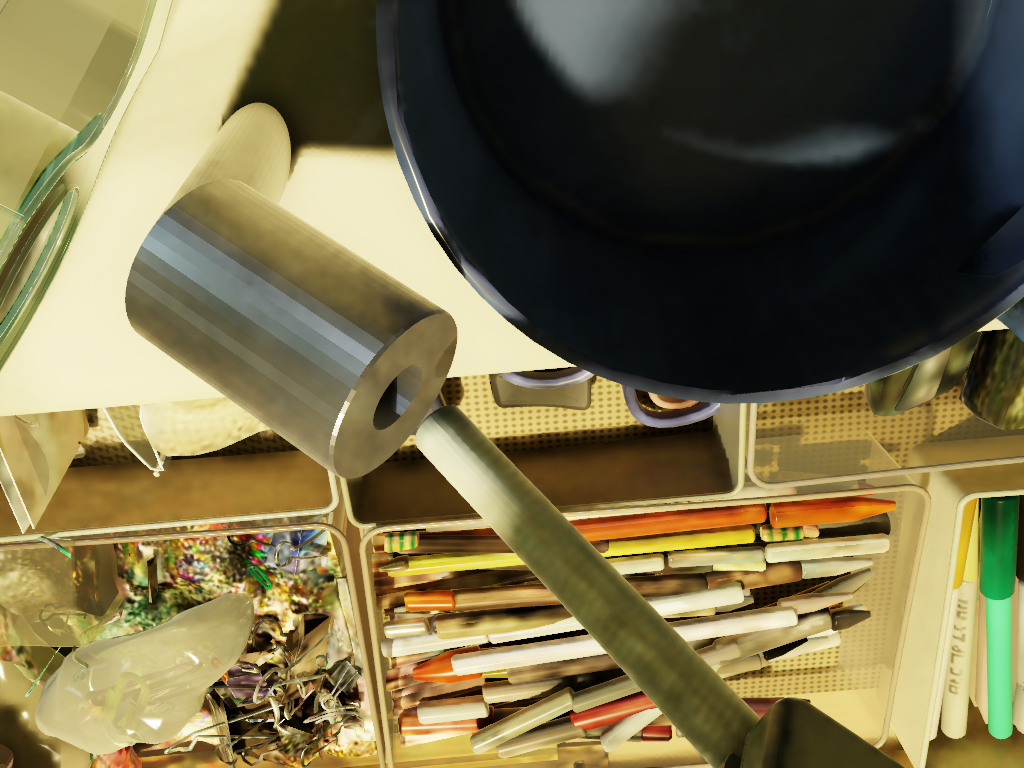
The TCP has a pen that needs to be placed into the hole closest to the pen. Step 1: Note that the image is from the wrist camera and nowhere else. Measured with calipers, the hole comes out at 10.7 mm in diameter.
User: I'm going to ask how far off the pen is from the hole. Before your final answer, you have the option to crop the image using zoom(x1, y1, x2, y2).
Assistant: zoom(340, 290, 640, 590)
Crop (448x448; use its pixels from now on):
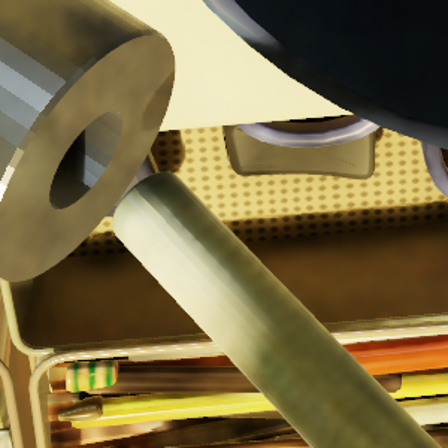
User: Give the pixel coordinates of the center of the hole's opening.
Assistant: [86, 160]
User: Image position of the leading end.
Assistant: [143, 202]
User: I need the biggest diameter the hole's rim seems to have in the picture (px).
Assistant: 115
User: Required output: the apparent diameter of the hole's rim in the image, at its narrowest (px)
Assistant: 42
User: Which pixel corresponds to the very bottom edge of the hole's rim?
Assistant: [54, 208]
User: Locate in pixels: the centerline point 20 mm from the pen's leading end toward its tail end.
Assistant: [280, 346]
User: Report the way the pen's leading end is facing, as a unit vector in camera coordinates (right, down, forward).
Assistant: [-0.63, -0.62, 0.46]
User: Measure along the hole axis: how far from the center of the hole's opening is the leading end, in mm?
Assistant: 5.8 mm
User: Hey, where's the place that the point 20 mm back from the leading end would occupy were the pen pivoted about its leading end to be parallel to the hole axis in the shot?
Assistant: [317, 319]
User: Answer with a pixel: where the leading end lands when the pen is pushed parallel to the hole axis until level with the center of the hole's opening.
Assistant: [95, 169]
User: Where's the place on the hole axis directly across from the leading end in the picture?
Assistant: [135, 193]
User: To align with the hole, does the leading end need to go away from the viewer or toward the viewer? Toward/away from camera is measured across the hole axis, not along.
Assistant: Toward
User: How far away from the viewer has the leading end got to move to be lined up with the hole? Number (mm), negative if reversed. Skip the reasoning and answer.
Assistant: -3.3
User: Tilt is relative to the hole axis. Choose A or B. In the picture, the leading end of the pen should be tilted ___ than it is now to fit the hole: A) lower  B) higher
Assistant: A
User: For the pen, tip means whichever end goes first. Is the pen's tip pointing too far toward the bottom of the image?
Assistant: No
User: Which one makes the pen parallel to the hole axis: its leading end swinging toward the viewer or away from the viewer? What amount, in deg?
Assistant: 10 deg toward
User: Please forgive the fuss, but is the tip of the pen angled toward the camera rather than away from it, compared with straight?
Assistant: No
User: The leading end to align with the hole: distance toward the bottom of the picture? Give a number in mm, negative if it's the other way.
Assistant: -0.3
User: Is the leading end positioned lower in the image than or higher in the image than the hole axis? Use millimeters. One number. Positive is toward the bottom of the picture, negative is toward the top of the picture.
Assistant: 0.3
